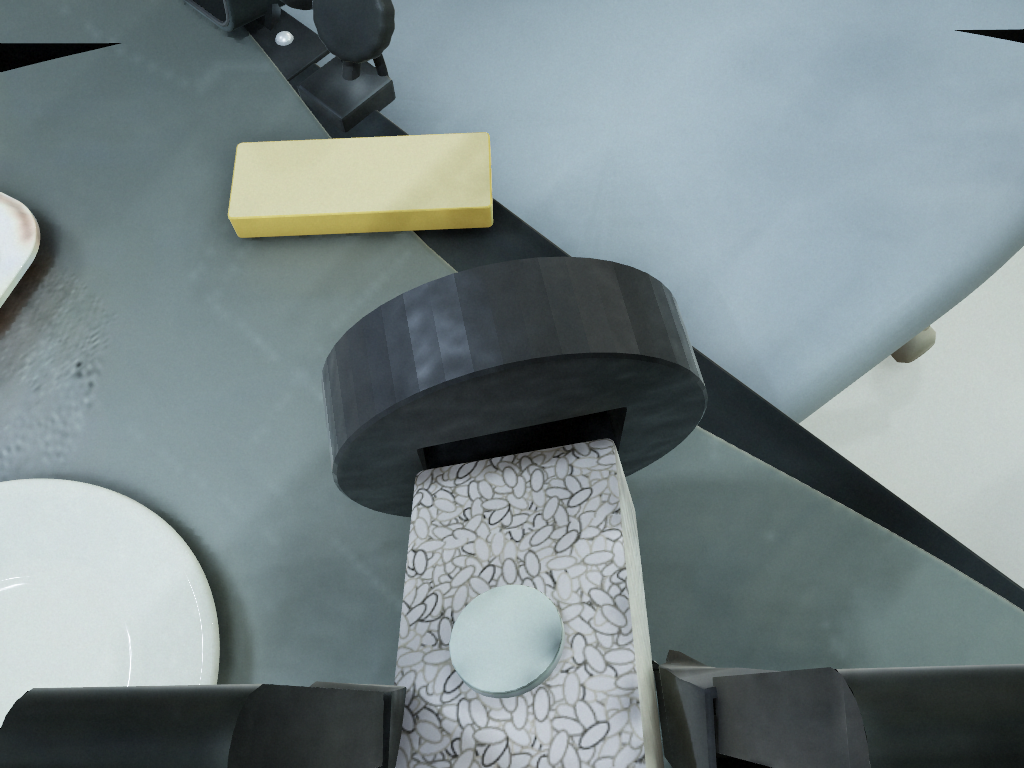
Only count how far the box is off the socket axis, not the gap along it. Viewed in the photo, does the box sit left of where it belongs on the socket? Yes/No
Yes
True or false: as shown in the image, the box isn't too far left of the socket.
False
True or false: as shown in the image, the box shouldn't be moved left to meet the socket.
True
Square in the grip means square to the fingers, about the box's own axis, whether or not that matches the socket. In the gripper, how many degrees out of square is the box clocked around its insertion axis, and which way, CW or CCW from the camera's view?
14° CCW
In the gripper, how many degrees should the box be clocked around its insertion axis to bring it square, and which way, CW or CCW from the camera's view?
14° CW
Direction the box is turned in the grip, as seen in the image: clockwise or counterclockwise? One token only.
counterclockwise
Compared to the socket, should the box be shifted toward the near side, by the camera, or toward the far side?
Toward the near side, 2.7 mm.
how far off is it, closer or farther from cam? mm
farther, 2.7 mm
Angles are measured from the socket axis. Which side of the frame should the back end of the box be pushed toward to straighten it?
Right
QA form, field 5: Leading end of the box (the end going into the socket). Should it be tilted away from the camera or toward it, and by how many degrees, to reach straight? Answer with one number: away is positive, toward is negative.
-19°
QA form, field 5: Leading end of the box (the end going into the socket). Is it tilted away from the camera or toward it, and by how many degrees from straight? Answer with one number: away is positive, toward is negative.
19°
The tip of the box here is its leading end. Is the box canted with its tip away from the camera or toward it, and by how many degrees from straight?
Tip away from the camera, 19°
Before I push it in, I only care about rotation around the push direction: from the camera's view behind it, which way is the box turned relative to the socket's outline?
Counterclockwise
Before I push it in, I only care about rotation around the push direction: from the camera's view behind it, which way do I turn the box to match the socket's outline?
Clockwise
